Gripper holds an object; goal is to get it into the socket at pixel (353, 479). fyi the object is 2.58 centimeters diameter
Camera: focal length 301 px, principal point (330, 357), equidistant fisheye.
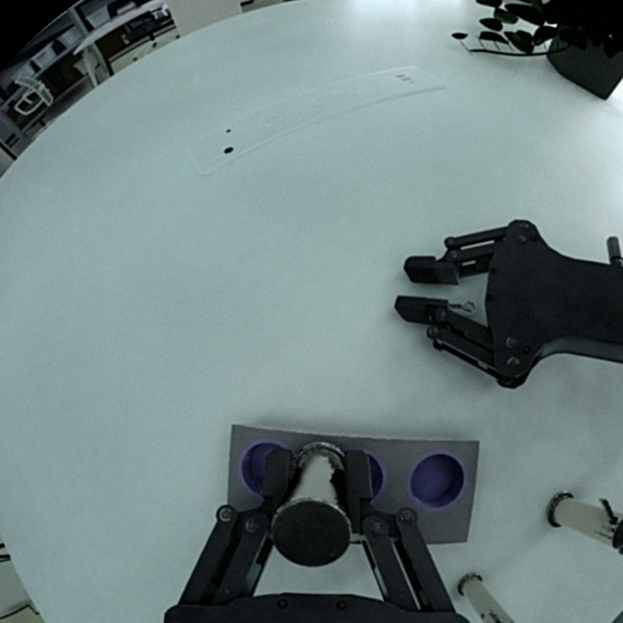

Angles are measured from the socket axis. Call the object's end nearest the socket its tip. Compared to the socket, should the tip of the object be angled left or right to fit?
Right.
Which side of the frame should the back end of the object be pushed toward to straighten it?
Left
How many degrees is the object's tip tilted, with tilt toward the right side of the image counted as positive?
-3°
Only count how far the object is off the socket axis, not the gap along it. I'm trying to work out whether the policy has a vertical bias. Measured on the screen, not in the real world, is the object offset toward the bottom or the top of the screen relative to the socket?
Top
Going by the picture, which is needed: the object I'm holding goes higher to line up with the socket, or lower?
lower
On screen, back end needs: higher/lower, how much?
Higher, 4°
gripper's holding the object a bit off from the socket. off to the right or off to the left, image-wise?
to the left
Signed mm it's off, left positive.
14.7 mm
